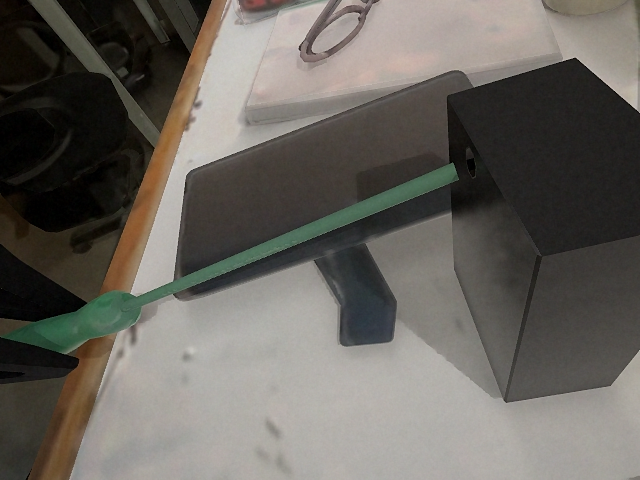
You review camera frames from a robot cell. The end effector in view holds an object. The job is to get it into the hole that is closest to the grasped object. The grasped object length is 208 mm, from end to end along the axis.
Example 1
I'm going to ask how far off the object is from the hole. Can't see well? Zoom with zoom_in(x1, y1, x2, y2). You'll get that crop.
zoom_in(390, 100, 510, 220)
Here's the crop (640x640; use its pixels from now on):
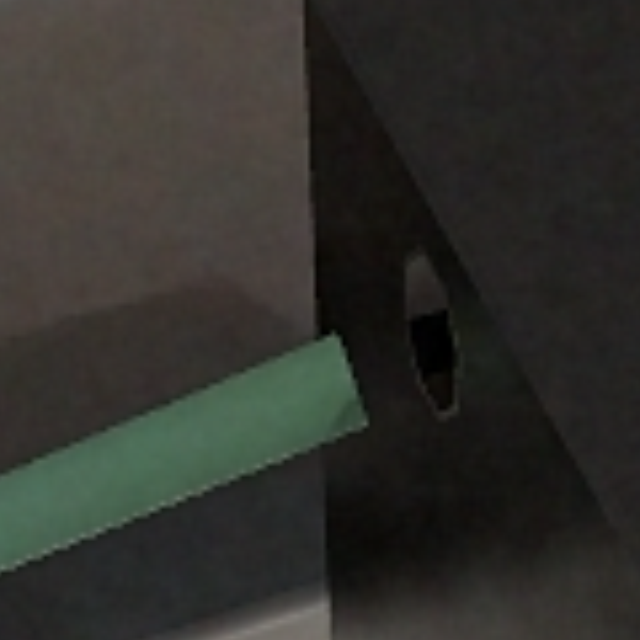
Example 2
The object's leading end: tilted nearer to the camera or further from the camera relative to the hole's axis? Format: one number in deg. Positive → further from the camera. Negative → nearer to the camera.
-9
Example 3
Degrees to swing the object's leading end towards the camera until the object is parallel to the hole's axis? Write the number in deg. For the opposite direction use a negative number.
-9
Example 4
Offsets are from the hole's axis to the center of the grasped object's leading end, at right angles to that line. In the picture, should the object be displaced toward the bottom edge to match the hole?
No
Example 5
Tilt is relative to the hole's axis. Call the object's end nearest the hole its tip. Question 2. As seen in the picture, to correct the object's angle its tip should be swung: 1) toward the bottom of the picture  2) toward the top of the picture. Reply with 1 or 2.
1
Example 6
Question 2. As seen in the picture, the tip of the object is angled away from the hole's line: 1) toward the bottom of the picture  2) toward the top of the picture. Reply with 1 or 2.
2
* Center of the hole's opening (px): (431, 337)
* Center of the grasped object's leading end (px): (355, 379)
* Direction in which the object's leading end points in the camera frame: [0.88, -0.35, -0.33]
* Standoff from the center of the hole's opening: 3.6 mm
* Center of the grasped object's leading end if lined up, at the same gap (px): (357, 356)
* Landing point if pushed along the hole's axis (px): (428, 360)
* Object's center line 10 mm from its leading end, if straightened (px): (155, 432)
